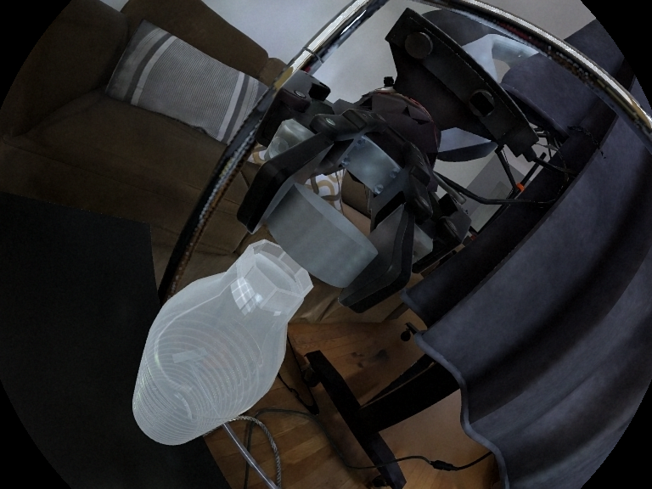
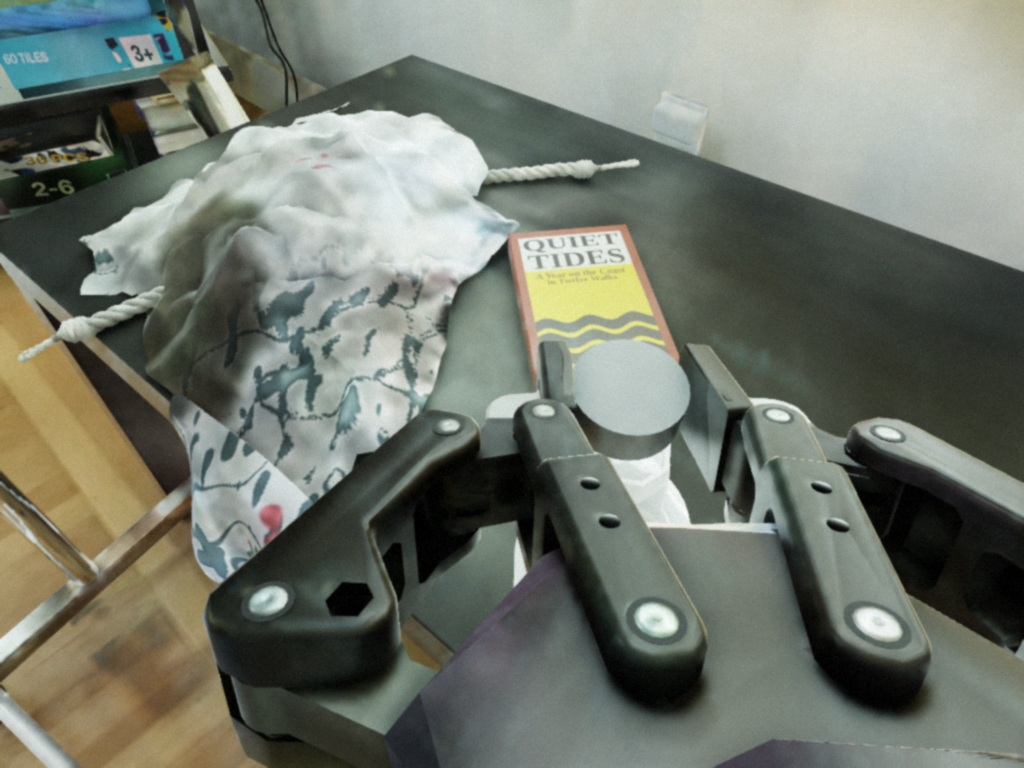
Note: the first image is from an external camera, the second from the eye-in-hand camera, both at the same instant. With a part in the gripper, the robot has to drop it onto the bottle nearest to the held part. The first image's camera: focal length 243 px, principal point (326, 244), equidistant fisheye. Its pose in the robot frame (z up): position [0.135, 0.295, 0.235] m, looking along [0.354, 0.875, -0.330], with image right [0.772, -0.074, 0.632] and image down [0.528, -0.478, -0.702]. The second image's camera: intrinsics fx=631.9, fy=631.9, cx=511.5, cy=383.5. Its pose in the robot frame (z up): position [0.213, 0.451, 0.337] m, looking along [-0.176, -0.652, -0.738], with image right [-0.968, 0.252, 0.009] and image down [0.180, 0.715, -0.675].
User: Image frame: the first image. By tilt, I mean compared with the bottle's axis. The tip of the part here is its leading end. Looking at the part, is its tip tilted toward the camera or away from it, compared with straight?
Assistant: toward
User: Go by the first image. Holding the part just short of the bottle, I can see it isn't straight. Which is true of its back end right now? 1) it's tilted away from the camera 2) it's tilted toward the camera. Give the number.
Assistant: 1
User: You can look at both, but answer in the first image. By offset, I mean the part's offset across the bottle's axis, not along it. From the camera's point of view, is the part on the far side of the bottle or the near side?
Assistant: The near side
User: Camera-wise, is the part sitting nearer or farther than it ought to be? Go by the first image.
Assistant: nearer
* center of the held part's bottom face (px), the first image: (309, 249)
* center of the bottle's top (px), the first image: (282, 266)
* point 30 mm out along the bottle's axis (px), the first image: (345, 192)
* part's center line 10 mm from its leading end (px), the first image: (332, 222)
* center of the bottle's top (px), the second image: (627, 448)
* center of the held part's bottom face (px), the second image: (622, 411)
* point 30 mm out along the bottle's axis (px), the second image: (645, 373)
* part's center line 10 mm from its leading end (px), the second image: (628, 389)
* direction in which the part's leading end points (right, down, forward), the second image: [-0.01, 0.59, 0.81]
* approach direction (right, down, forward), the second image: [-0.01, 0.68, 0.74]
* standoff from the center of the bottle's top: 12 mm
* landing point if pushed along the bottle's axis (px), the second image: (616, 439)
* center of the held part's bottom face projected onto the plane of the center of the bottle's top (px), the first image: (286, 276)
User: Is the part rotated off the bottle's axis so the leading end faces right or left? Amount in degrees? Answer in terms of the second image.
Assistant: left, 2°
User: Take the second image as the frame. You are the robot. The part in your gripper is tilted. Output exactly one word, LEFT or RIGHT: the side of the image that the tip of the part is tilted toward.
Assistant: LEFT
